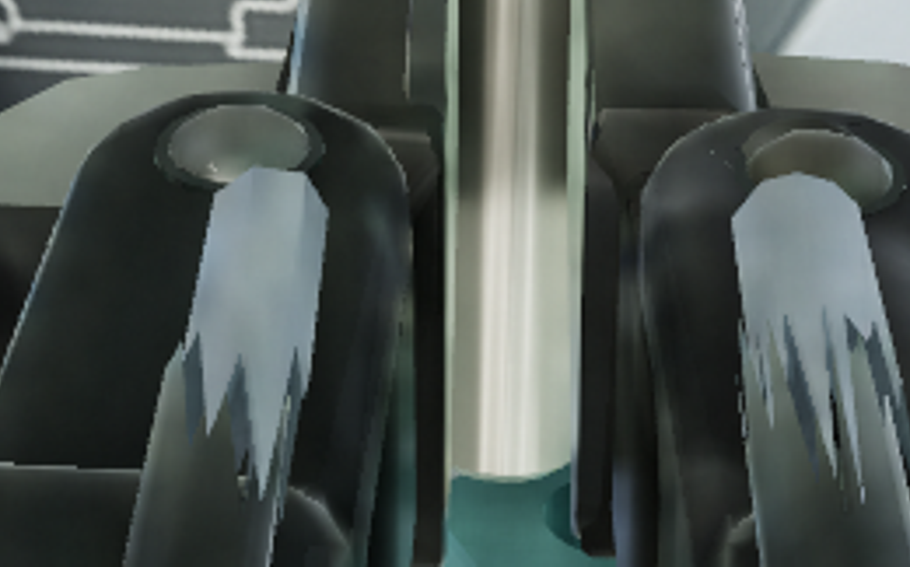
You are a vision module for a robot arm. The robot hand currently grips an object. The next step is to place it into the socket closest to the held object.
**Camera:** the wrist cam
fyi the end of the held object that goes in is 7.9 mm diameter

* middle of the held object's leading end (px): (502, 459)
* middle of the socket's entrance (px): (630, 516)
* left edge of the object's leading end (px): (427, 455)
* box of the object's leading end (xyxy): [427, 431, 577, 488]
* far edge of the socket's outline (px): (630, 474)
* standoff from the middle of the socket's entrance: 4.0 mm
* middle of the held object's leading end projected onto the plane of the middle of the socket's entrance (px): (501, 527)
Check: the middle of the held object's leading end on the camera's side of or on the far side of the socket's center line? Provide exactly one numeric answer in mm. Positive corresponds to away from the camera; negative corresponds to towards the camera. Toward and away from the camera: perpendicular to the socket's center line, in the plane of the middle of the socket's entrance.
-1.9
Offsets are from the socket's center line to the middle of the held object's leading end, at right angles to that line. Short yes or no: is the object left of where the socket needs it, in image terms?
Yes
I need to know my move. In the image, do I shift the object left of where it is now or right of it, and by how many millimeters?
Right of it, 6.9 mm
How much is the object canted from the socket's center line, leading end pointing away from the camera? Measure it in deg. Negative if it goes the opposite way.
-6
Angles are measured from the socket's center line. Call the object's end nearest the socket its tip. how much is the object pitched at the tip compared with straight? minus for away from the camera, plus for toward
+6°
